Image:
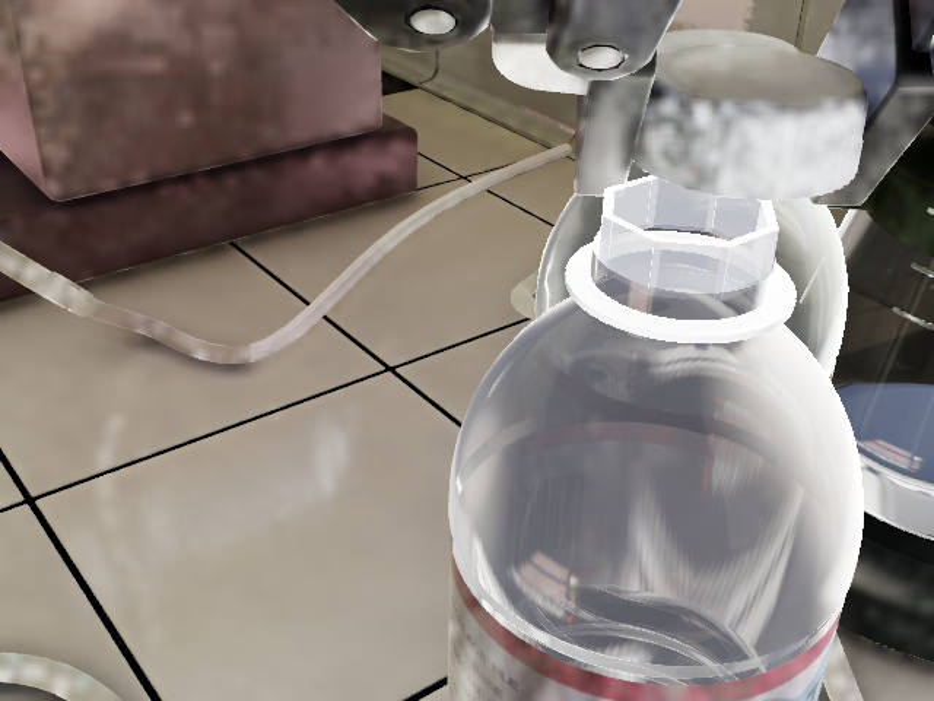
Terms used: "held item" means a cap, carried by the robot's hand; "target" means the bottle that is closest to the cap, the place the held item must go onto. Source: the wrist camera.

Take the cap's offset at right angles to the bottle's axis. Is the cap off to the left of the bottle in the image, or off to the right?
It's off to the right.

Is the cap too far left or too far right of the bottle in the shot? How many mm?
Right, 6 mm

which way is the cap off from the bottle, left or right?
right

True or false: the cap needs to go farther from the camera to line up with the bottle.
False

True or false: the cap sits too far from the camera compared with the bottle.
True

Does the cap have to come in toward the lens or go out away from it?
in
